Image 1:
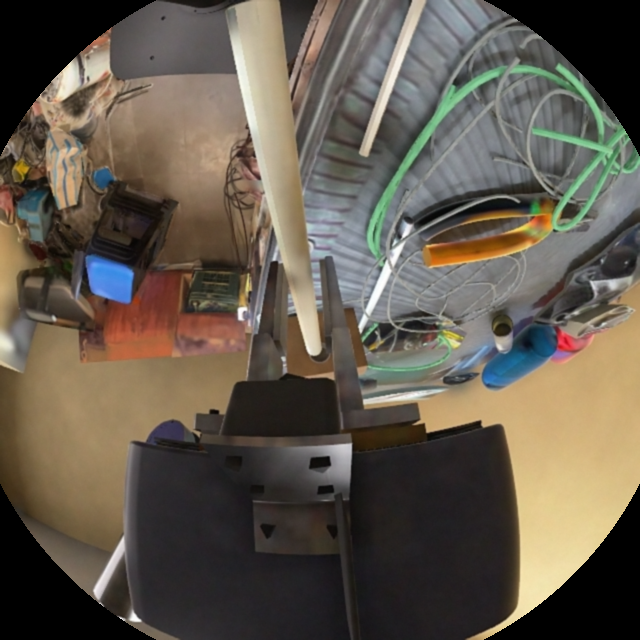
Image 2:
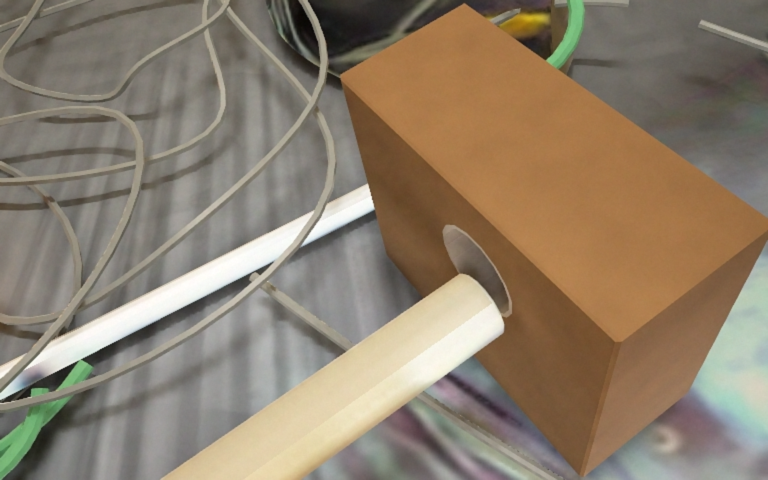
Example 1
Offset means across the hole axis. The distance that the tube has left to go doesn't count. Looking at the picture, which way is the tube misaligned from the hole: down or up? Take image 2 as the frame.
Down
